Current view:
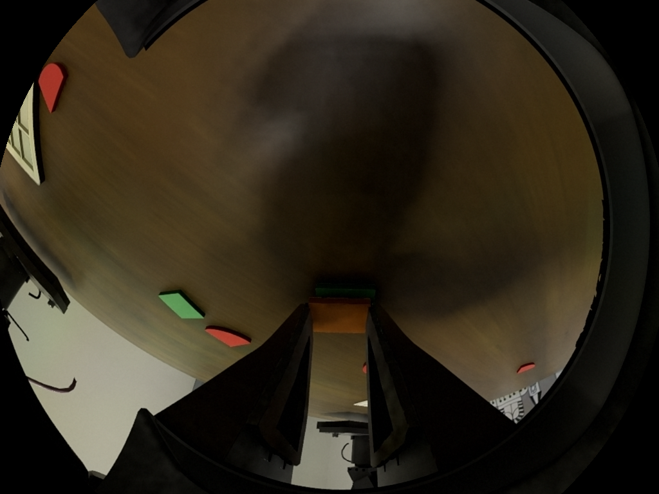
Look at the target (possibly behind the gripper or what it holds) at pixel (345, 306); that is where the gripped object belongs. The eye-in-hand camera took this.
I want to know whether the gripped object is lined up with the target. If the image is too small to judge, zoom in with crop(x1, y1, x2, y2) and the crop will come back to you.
crop(260, 240, 410, 390)
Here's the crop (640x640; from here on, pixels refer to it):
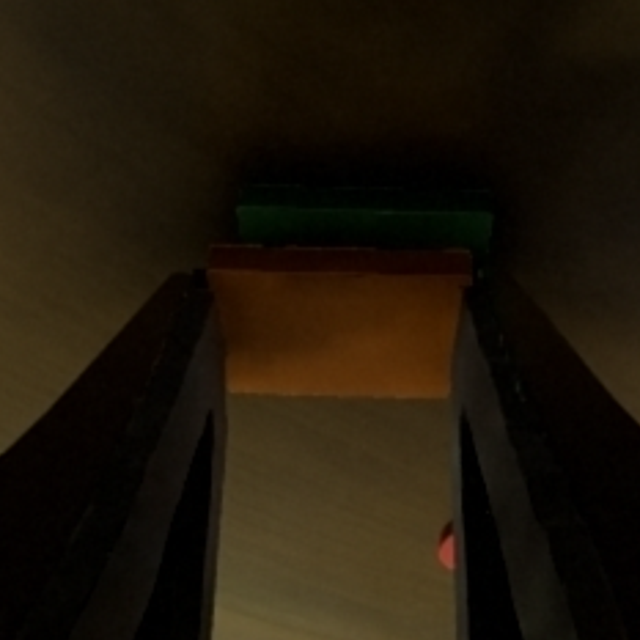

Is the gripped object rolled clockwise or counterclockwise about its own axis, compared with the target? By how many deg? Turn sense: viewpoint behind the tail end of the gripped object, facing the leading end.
Clockwise, 1.1 deg

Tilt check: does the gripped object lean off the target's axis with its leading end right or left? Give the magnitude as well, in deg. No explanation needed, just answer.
Left, 1.5 deg

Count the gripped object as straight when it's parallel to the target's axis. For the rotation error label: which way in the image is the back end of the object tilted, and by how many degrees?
Right, 1.5°

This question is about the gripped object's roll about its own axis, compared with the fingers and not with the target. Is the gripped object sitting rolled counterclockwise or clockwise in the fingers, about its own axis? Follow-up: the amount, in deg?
Clockwise, 0.4 deg

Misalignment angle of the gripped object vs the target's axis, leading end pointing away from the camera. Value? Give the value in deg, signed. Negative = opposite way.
-1.3

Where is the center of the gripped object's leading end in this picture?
[339, 315]

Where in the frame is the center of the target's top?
[364, 285]

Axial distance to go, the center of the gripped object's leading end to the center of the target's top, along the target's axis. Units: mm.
3.2 mm

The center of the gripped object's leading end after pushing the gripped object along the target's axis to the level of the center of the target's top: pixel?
[341, 289]
